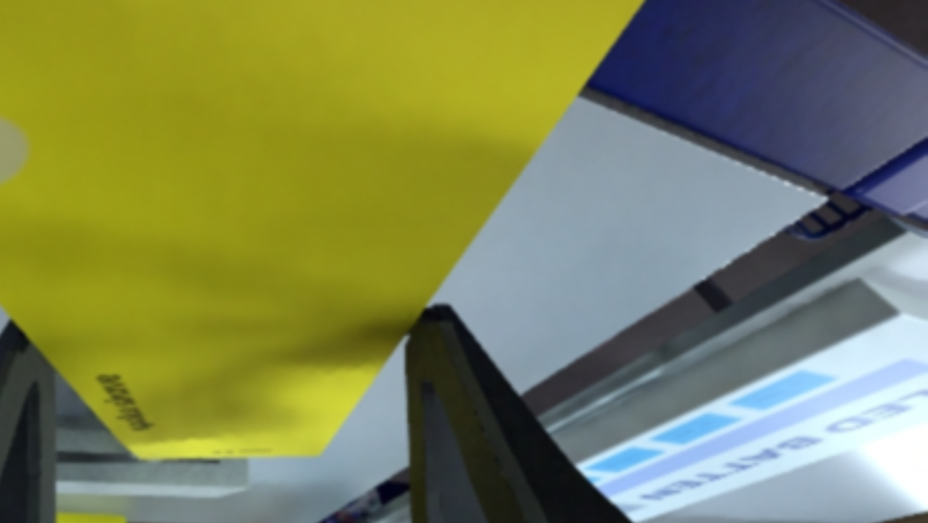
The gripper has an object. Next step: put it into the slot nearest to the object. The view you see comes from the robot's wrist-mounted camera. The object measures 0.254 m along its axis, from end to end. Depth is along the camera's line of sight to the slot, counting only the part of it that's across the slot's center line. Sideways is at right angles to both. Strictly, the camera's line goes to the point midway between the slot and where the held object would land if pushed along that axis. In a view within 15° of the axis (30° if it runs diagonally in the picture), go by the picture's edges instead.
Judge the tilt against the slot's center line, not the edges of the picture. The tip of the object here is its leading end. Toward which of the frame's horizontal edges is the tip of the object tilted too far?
Toward the bottom edge

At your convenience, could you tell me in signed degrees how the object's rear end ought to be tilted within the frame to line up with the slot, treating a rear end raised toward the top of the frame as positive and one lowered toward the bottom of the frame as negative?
-12°

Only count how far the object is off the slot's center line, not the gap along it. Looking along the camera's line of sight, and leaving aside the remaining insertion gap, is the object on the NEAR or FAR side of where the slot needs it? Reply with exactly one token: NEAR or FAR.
FAR

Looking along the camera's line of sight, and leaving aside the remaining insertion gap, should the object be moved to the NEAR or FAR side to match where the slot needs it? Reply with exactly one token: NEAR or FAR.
NEAR

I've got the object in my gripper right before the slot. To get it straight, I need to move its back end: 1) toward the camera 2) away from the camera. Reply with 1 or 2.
2

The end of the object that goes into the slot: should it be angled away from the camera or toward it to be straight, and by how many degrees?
Toward the camera, 20°

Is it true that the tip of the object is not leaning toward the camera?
Yes

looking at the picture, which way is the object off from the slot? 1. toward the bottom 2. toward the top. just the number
1

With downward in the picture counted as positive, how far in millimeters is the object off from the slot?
+18 mm

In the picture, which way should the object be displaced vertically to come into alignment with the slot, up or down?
Up
